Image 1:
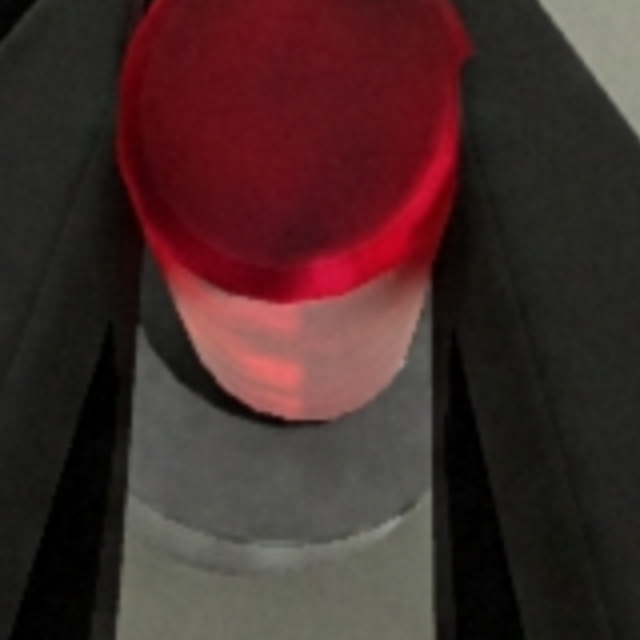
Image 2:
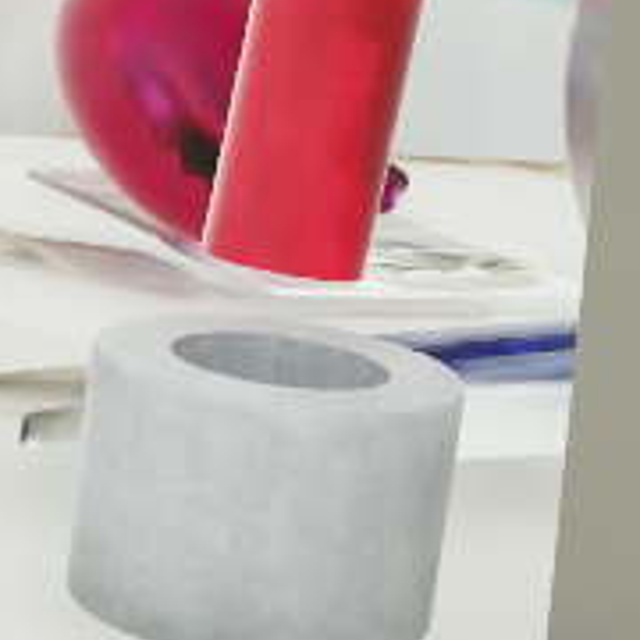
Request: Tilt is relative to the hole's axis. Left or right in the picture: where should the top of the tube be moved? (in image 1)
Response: Right

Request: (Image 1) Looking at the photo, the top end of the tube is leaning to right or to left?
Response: left

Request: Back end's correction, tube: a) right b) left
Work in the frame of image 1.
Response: a

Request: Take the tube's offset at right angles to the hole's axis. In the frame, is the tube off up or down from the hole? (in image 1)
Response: down

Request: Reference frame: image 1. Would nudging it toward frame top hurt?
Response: No

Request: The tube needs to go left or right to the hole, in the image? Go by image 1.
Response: Left

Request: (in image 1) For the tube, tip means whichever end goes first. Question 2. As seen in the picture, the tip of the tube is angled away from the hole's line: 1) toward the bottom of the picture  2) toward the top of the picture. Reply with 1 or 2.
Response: 2

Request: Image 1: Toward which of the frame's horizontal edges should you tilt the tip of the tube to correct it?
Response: Toward the bottom edge
